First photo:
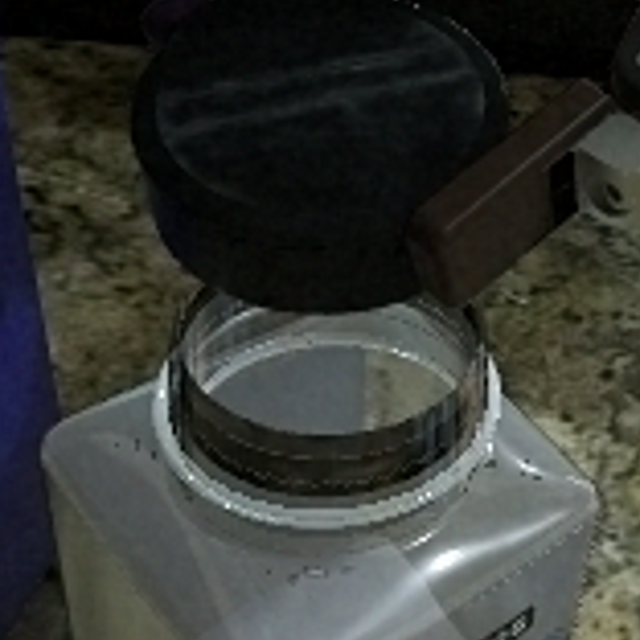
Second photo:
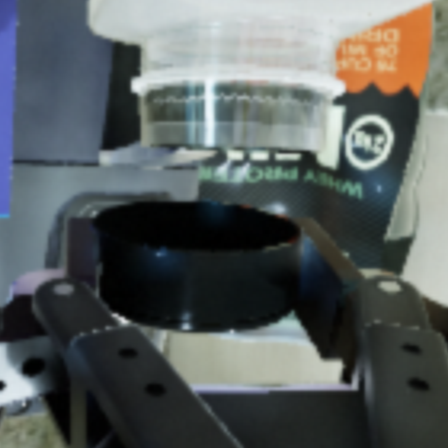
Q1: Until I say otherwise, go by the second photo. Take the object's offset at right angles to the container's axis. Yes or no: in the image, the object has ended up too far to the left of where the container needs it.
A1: Yes
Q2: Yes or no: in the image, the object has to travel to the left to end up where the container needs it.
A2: No
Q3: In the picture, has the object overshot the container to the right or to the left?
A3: It has overshot to the left.
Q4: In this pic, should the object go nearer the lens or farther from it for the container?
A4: Farther
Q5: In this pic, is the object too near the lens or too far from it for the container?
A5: Too near
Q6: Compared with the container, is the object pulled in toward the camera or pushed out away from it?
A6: Pulled in
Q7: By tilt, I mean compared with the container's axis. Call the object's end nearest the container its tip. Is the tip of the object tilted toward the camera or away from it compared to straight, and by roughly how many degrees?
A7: Toward the camera, 9.7°
